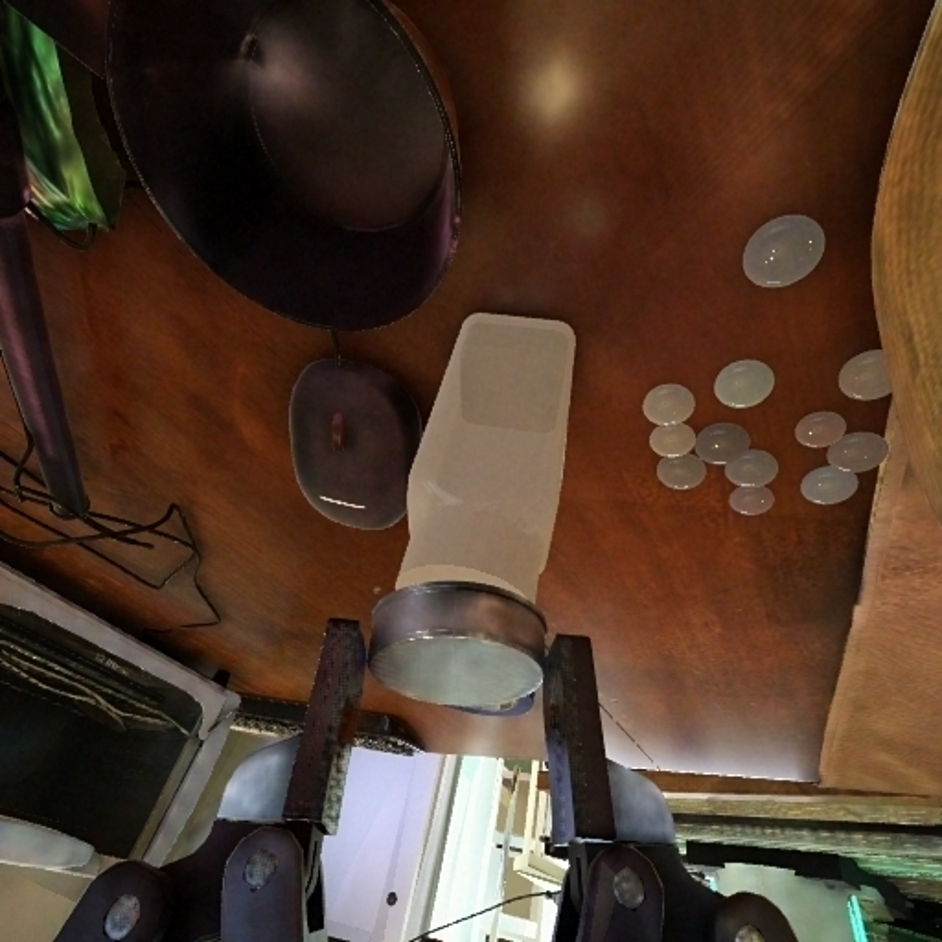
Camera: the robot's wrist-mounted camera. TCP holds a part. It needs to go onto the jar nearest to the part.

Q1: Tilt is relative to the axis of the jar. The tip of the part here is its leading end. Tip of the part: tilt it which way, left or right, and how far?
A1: 8° to the right
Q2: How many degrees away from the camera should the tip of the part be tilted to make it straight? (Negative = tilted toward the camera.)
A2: -2°
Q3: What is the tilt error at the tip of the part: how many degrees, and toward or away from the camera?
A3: 2° away from the camera
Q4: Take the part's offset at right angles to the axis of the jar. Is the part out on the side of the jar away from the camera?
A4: No
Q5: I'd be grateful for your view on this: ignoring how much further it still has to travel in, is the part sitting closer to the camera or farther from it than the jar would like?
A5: closer
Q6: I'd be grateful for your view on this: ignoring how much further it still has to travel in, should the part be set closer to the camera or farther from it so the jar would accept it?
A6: farther
